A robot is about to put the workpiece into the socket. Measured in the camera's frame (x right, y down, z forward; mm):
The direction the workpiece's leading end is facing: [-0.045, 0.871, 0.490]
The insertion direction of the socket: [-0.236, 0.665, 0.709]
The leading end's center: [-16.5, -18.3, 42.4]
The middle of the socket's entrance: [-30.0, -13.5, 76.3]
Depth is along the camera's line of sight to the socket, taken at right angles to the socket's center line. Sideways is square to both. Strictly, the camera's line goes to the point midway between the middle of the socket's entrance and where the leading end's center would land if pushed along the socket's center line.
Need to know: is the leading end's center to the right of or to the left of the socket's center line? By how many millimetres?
Right, 0.8 mm

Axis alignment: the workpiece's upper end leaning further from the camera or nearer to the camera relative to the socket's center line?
Further

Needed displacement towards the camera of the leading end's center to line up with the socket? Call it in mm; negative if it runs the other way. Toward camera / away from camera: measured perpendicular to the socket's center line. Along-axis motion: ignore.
-20.7

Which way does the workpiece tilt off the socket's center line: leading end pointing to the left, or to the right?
Right
